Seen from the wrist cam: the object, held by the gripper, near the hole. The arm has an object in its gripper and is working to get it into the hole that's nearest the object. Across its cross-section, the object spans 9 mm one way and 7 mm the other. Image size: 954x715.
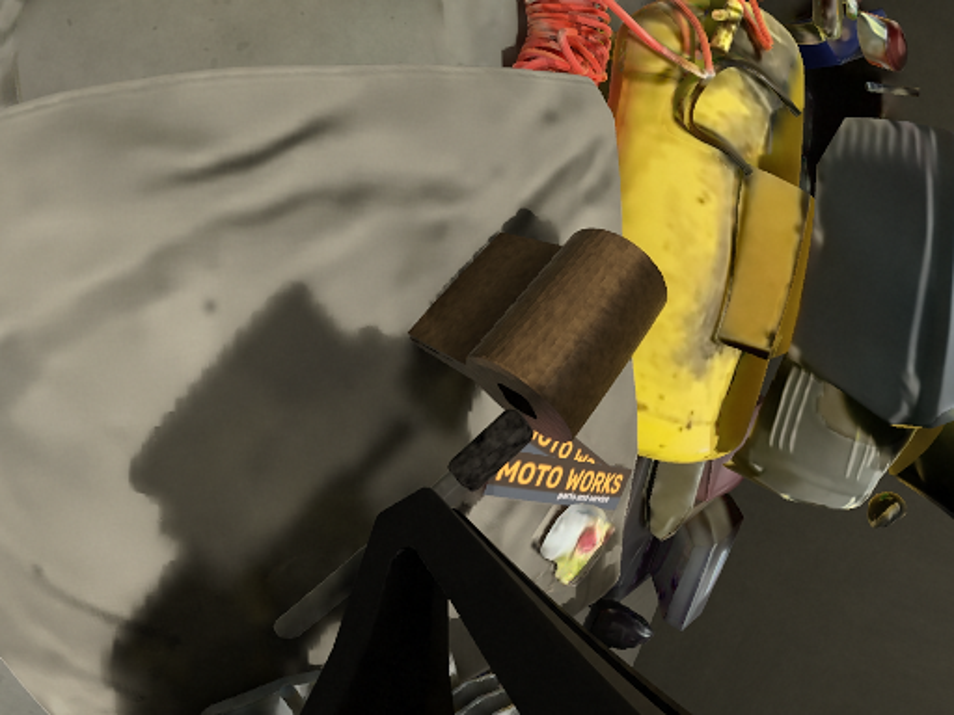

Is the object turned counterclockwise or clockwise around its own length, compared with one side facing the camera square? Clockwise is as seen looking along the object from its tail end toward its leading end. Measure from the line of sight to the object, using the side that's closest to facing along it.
counterclockwise

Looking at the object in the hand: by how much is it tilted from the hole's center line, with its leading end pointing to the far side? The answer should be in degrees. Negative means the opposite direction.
-8.3

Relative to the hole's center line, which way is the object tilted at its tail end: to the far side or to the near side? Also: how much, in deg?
far side, 8.3°

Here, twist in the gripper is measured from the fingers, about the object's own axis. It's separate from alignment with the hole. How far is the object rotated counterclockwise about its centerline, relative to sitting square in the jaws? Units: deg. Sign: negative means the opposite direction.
-18.3

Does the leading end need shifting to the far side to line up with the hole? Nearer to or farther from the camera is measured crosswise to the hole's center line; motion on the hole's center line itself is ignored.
yes

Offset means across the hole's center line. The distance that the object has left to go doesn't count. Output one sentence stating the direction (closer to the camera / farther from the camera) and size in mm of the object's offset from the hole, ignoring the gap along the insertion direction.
The object is 10 mm closer to the camera.

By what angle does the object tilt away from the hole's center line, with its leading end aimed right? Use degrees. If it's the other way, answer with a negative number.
8.3

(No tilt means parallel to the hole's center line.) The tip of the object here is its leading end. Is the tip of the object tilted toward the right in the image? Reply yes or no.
yes

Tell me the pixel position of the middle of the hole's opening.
(517, 401)

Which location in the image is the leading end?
(524, 420)

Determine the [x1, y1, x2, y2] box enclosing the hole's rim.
[497, 383, 537, 419]

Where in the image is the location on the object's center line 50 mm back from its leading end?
(363, 565)

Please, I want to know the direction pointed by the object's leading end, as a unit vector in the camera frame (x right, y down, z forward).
[0.73, -0.67, 0.11]

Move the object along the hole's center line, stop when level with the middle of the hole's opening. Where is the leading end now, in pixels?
(537, 403)

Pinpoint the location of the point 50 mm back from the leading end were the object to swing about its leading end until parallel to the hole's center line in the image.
(380, 594)
